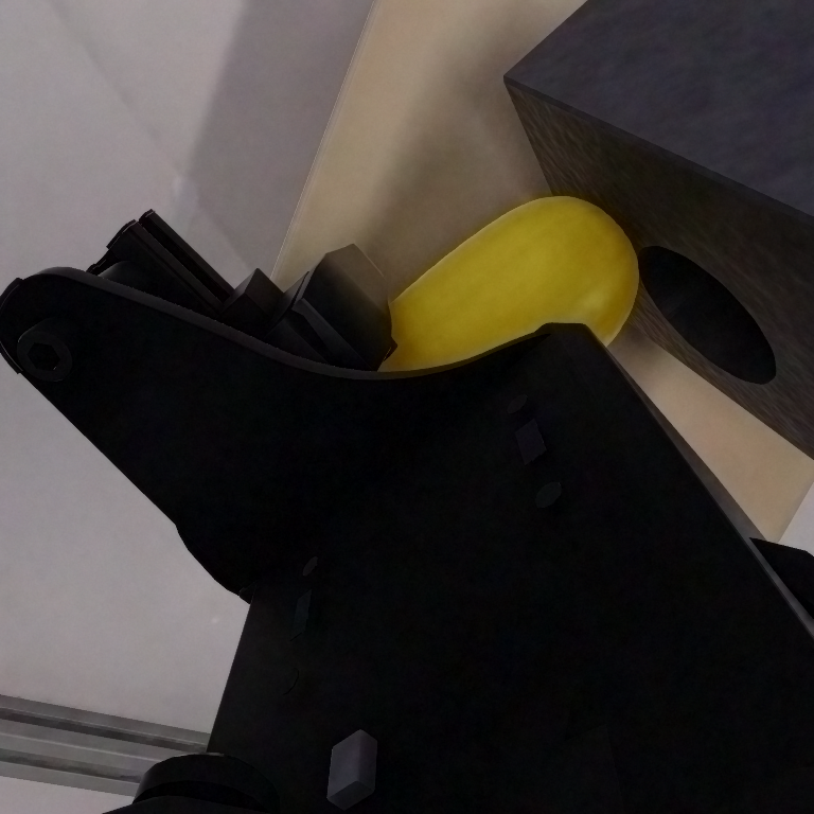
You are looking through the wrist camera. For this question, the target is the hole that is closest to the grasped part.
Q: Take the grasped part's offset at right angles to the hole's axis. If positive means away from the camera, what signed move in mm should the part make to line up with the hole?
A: +1.2 mm
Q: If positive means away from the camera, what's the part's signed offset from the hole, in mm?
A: -1.2 mm
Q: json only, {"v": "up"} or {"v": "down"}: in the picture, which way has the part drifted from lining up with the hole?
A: {"v": "up"}
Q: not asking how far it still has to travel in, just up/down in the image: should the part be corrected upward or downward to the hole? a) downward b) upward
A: a
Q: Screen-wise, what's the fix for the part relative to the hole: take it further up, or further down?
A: Take it further down on the screen.
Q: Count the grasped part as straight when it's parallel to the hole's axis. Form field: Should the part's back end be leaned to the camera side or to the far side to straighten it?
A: The back end should be leaned 4° to the camera side.
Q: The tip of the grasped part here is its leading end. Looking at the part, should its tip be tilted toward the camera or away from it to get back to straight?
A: away
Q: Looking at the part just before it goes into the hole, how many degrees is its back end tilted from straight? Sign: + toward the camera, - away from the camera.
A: -4°
